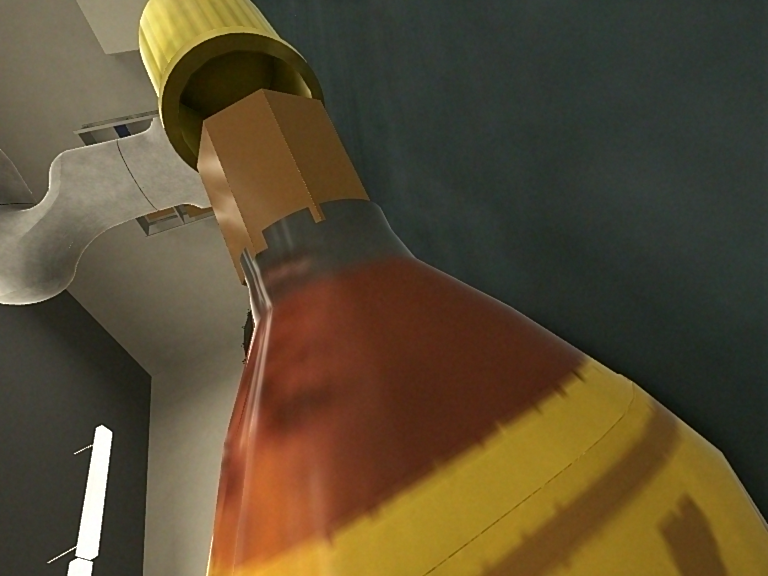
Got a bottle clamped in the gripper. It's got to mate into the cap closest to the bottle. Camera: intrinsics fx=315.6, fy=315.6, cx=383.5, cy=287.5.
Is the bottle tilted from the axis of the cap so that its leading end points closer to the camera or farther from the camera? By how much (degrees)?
10° closer
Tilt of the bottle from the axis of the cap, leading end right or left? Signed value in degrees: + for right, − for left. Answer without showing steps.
6
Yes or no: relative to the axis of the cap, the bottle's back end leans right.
No
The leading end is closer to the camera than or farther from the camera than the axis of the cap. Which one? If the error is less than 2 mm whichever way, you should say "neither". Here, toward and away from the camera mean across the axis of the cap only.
Closer
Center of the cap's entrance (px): (253, 124)
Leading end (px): (271, 150)
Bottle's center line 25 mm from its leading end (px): (322, 266)
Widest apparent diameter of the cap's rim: 137 px
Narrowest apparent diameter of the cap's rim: 127 px
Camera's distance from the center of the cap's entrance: 8.1 cm
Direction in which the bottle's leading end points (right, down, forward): [-0.42, -0.89, 0.19]
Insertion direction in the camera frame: [-0.50, -0.79, 0.36]
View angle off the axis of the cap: 36°
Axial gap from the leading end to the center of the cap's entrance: 13.0 mm
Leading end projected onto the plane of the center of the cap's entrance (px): (248, 110)
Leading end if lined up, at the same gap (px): (277, 163)
